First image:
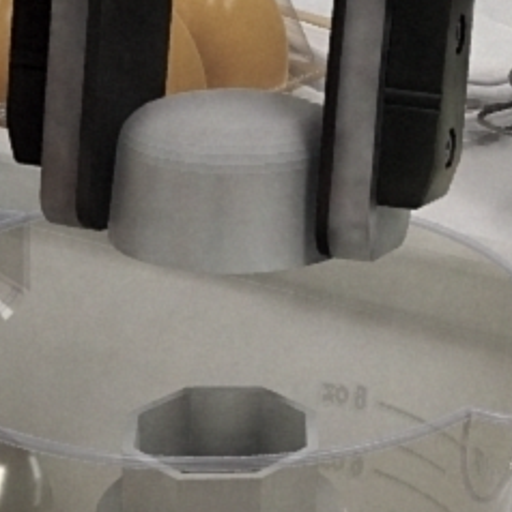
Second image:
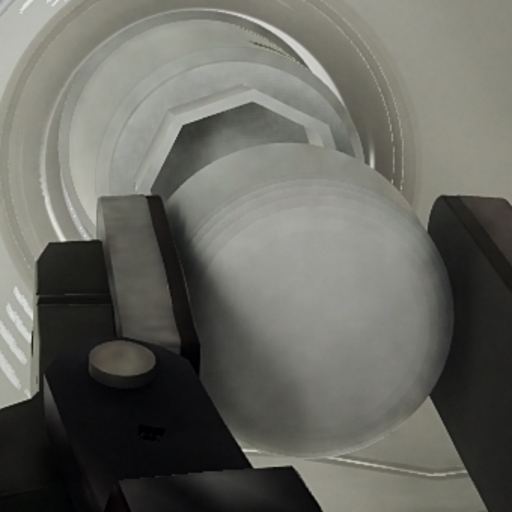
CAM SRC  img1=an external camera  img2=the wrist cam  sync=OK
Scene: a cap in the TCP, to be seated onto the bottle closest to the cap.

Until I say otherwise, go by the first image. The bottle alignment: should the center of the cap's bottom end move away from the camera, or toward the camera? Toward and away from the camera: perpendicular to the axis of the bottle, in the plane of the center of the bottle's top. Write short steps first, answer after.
Leading end at [236, 230], bottle at [222, 430]
Gap along the axis ≈ 25.3 mm
Pushed straight on, it lands at [233, 404]
Its miss has a component of 25.2 px away from the camera
Scale that way ≈ 3.62 px/mm
Offset = 25.2 / 3.62 = 7.0 mm
Answer: Toward
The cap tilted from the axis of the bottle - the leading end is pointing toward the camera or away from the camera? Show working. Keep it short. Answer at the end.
Leading end at [236, 230]
10 mm back along its center line: [236, 156]
If it were straight, that would be at [237, 157]
The difference has a component of 1.4 px away from the camera
At about 2.59 px/mm, that's 1.4 / 2.59 = 0.5 mm
Its rear end leans asin(0.5 / 10) = 3° that way, so its leading end points toward the camera
Answer: Toward
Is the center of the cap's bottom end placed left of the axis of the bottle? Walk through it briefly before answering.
Leading end at [236, 230], bottle at [222, 430]
Gap along the axis ≈ 25.3 mm
Pushed straight on, it lands at [233, 404]
Its miss has a component of 10.9 px right
Scale that way ≈ 7.71 px/mm
Offset = 10.9 / 7.71 = 1.4 mm
Answer: No
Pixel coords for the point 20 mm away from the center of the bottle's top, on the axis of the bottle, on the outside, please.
[224, 289]
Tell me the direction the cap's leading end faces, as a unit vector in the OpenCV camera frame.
[-0.05, 0.96, 0.29]
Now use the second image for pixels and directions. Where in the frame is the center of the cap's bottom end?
[284, 290]
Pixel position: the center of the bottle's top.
[245, 195]
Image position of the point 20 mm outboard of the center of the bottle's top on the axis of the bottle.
[268, 218]
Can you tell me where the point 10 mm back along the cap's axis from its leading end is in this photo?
[302, 313]
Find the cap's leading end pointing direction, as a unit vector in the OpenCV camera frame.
[0.03, -0.13, 0.99]
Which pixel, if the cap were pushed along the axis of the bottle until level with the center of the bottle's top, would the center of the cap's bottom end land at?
[253, 252]
